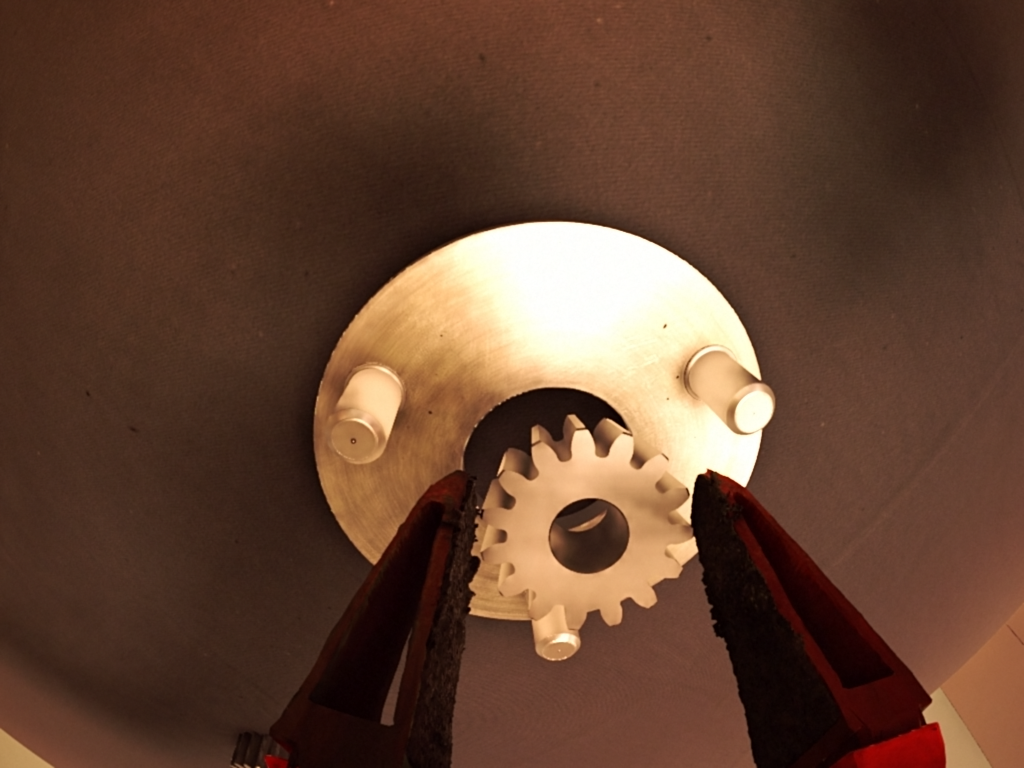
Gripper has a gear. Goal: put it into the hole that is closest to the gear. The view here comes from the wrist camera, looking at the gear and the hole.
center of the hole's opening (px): [550, 468]
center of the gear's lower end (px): [577, 501]
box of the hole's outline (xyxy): [462, 388, 633, 533]
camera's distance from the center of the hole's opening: 14.1 cm
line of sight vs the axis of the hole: 34.2 deg
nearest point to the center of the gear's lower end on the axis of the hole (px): [563, 521]
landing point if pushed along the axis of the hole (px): [562, 450]

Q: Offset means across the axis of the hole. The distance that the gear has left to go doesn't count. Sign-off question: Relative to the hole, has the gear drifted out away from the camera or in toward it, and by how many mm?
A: In toward the camera, 5 mm

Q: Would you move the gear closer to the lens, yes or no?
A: No

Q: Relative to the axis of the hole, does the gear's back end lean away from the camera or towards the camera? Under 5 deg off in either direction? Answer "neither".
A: towards

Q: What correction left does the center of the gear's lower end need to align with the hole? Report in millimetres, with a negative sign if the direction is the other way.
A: 5

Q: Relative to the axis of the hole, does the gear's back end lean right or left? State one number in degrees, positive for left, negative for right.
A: 0.2

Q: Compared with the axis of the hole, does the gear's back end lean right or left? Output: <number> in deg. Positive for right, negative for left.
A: -0.2
